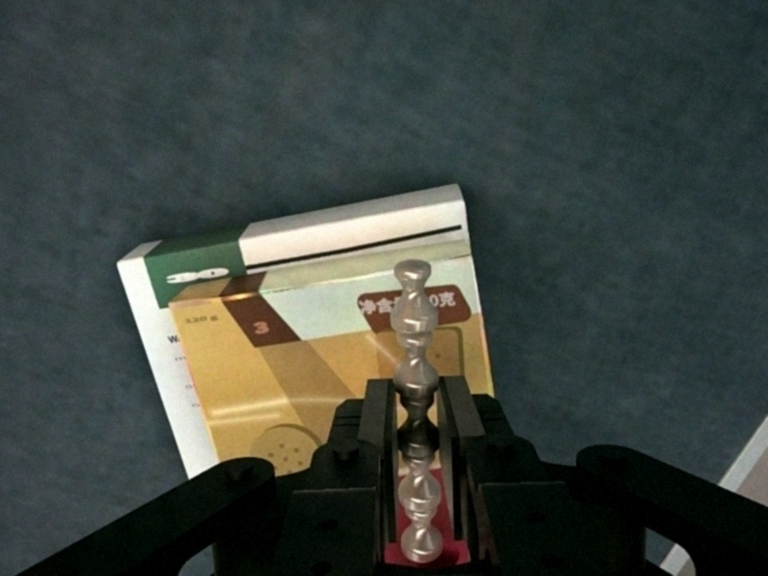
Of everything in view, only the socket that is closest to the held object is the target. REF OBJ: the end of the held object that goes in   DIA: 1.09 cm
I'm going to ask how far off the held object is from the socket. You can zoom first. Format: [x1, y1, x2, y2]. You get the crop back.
[320, 356, 540, 576]
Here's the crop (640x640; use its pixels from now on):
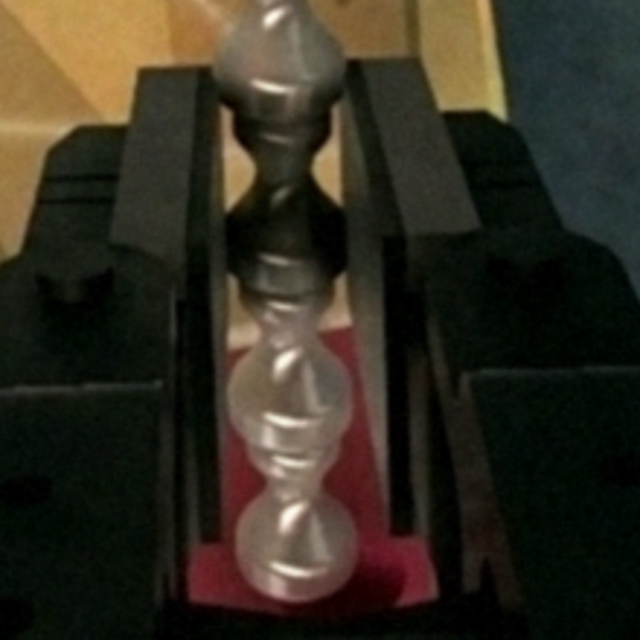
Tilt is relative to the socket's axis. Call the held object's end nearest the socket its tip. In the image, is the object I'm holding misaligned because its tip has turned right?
No
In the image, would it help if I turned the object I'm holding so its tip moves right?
Yes
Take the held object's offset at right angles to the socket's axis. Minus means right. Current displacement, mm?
3.5 mm
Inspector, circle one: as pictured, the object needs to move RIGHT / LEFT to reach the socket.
Right
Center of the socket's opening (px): (339,579)
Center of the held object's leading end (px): (297,563)
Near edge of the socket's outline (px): (351,629)
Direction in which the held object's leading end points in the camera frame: [0.05, 0.94, 0.33]
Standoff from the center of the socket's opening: 2.3 mm
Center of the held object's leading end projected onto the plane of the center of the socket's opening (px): (301,583)
